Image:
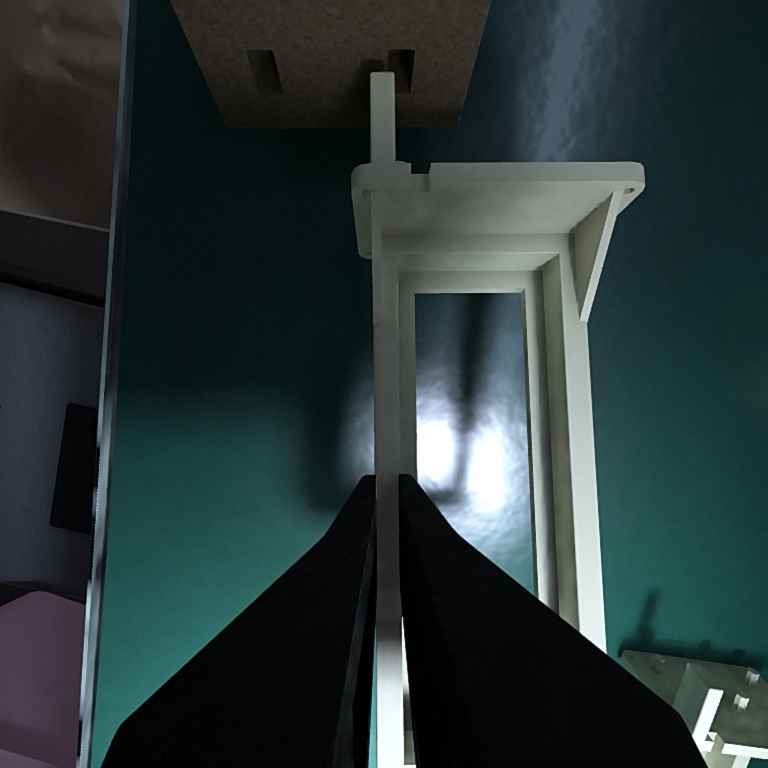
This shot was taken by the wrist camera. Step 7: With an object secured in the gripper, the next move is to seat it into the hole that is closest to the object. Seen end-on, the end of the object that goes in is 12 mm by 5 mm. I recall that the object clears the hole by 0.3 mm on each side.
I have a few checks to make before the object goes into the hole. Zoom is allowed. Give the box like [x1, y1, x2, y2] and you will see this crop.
[250, 0, 550, 300]
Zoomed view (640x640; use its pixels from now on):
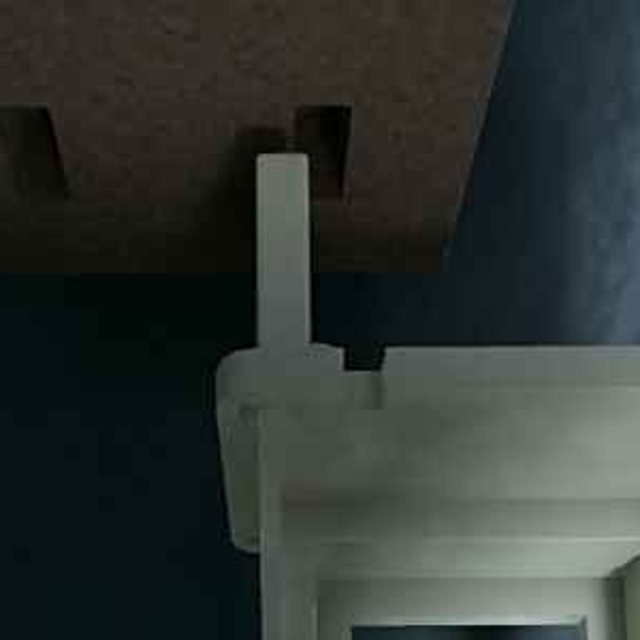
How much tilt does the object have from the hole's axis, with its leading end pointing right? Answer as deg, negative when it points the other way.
1
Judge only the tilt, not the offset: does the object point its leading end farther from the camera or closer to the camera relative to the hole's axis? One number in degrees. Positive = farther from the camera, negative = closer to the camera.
-1
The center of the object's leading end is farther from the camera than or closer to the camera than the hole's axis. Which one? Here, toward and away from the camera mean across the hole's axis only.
Closer
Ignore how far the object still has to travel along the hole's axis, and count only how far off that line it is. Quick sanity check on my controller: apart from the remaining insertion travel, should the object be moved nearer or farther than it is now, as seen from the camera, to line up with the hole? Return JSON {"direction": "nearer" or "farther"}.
{"direction": "farther"}
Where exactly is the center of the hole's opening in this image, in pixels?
(320, 155)
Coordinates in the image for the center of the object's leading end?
(281, 195)
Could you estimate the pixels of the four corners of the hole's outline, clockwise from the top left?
(294, 105), (352, 105), (342, 199), (291, 199)
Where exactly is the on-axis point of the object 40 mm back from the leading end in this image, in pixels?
(285, 578)
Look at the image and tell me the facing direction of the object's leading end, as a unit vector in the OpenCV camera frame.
[-0.01, -0.99, 0.12]
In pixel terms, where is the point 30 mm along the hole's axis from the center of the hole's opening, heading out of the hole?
(330, 428)
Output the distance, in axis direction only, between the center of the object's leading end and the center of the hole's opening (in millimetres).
6 mm
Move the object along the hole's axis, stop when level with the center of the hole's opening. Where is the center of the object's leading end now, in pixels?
(280, 144)
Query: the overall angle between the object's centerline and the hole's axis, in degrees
2°
